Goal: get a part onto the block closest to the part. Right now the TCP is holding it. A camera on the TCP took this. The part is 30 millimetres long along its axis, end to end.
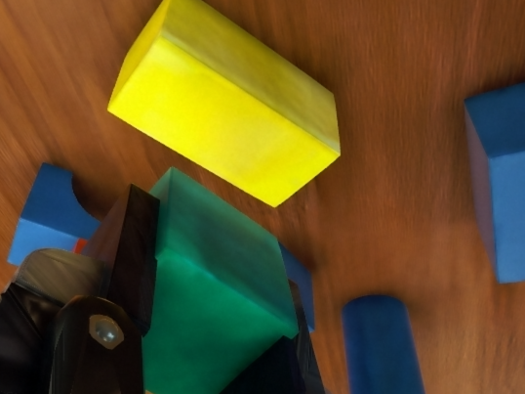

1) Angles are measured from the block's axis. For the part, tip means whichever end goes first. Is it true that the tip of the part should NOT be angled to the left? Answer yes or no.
yes
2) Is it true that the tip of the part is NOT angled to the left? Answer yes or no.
no
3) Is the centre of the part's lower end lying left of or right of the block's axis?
Left
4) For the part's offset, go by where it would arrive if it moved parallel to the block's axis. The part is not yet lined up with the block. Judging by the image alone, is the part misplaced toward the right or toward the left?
Toward the left
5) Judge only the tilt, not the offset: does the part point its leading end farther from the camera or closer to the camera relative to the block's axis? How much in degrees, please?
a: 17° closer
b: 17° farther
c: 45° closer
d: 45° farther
b
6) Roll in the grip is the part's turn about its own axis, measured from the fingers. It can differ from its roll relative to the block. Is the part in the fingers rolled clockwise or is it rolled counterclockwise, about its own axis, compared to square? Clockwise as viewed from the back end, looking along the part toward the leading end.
Clockwise
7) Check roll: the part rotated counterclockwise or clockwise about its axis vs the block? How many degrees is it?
Clockwise, 3°
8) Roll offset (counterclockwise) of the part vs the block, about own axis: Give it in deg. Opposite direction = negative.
-3
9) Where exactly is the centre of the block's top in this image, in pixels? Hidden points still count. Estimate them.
(224, 133)
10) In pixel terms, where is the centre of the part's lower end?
(185, 245)
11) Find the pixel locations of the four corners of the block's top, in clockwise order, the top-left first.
(159, 35), (343, 156), (274, 209), (104, 111)
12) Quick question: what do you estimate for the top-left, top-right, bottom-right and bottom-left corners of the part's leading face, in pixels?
(172, 163), (278, 237), (197, 315), (96, 253)
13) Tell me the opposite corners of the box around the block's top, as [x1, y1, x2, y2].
[104, 35, 343, 209]
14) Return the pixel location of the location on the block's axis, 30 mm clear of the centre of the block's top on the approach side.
(218, 214)
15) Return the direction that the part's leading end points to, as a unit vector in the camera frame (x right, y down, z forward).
[0.03, -0.50, 0.87]
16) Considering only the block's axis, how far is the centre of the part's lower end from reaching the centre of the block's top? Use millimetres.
40 mm
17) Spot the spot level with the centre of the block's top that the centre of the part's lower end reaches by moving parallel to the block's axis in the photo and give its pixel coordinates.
(200, 132)
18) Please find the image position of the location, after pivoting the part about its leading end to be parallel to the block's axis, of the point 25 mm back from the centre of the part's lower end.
(172, 346)
